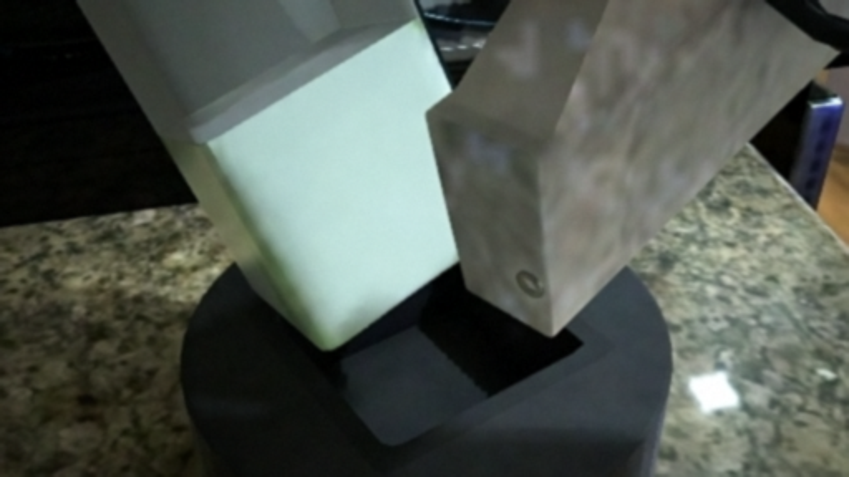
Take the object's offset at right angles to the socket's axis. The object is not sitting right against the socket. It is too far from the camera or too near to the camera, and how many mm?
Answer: Too far from the camera, by 12 mm.
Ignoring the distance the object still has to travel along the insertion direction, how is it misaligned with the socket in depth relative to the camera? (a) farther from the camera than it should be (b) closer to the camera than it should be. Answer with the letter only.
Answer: a
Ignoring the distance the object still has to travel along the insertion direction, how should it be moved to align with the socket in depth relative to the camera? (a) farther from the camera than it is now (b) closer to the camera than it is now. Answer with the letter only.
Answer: b
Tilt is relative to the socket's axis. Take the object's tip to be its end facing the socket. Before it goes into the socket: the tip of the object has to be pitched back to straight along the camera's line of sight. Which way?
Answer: Away from the lens
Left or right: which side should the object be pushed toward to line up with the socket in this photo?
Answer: right
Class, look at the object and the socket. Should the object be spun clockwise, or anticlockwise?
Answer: anticlockwise
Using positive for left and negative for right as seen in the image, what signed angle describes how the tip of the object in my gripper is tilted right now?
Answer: -22°
